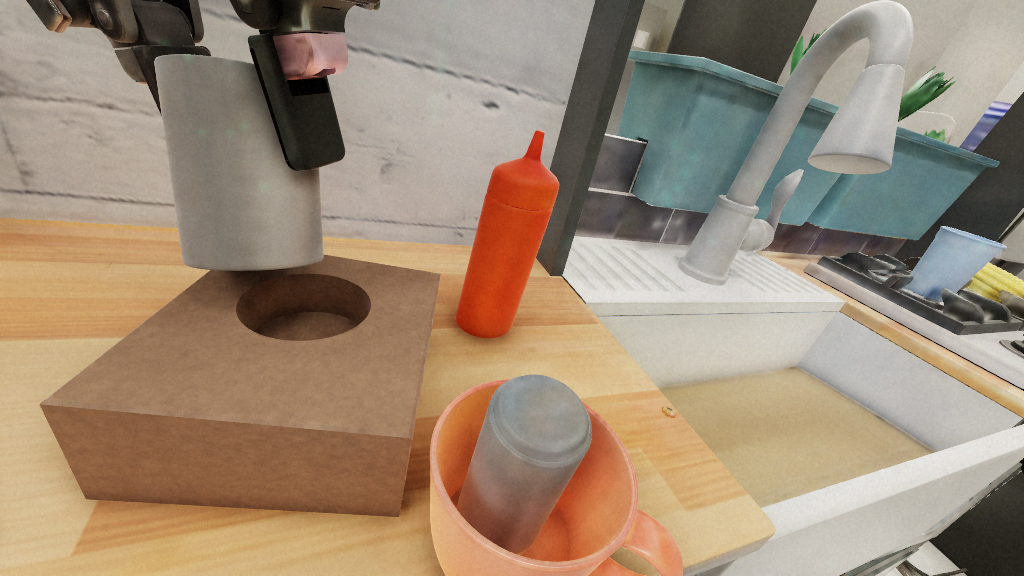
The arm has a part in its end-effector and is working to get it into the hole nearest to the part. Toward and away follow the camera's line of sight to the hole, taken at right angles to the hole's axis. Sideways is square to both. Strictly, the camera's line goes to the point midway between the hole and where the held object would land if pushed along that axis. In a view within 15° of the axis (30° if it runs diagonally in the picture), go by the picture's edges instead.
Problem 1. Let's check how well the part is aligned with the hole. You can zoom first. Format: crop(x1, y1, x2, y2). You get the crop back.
crop(20, 80, 450, 510)
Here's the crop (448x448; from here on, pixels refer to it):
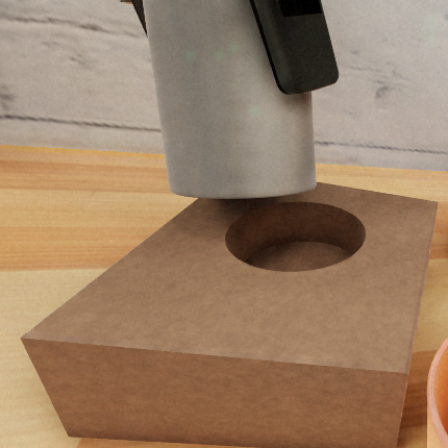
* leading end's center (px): (248, 187)
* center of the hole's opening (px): (300, 232)
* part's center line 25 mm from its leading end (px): (242, 114)
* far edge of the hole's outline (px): (296, 201)
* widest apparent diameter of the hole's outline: 141 px
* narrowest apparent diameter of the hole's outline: 70 px
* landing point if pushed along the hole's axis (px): (251, 215)
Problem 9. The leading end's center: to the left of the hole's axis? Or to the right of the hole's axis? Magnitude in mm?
15.0 mm left
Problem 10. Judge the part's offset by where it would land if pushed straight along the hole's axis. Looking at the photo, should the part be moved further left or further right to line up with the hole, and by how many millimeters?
Further right, 15.0 mm
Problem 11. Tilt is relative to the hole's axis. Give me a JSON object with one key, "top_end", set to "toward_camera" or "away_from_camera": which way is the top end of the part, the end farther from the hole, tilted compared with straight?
{"top_end": "away_from_camera"}
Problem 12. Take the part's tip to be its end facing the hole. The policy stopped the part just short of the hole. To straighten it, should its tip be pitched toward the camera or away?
Its tip should be pitched away from the camera.
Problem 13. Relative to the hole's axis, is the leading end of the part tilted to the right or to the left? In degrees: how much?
1° right
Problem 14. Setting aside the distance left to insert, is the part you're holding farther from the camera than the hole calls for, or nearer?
Farther
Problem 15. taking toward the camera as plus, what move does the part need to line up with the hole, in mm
+13.3 mm
